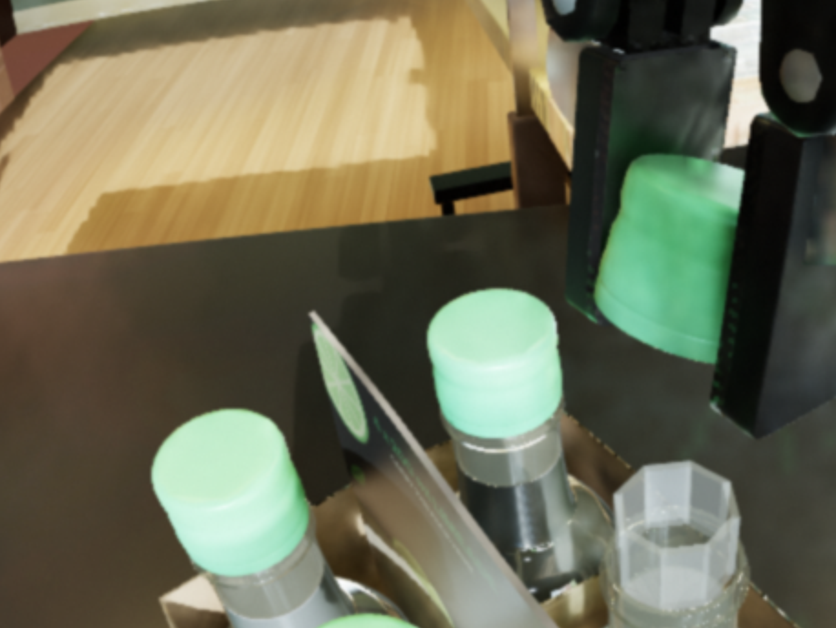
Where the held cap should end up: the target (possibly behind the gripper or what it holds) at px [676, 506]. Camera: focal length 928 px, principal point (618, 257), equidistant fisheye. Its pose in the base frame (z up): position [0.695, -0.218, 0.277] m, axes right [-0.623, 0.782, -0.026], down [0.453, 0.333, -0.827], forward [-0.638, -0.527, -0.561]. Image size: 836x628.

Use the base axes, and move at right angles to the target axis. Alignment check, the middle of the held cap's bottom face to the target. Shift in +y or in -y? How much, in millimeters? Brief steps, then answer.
Move right ≈ -1.0 mm, along [-0.57, 0.82, 0.00]
Move away from the camera ≈ 1.1 mm, along [-0.82, -0.57, 0.00]
y: -1.0 × 0.82 + 1.1 × -0.57 = -1.4 mm
Answer: -y, 1.4 mm
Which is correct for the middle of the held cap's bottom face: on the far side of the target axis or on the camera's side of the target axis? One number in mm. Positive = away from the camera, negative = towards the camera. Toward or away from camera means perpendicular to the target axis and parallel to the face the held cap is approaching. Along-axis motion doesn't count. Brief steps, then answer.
Bottom at (687, 319), target at (676, 506)
Gap along the axis ≈ 38.4 mm
Pushed straight on, it lands at (682, 511)
Its miss has a component of 5.5 px towards the camera
Scale that way ≈ 4.81 px/mm
Offset = 5.5 / 4.81 = 1.1 mm
Answer: -1.1
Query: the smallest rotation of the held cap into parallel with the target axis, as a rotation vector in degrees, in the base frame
[4, 22, 0]
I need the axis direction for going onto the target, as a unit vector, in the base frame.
[0.00, 0.00, -1.00]
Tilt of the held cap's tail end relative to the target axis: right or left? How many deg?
right, 15°
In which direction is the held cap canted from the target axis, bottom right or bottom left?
left
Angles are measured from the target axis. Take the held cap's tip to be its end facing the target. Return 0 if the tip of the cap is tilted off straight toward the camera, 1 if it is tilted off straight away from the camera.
0
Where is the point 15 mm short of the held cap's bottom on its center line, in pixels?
(721, 211)
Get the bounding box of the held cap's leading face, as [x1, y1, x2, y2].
[593, 278, 779, 367]
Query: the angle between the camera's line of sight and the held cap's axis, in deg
69°
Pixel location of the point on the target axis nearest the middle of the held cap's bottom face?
(680, 313)
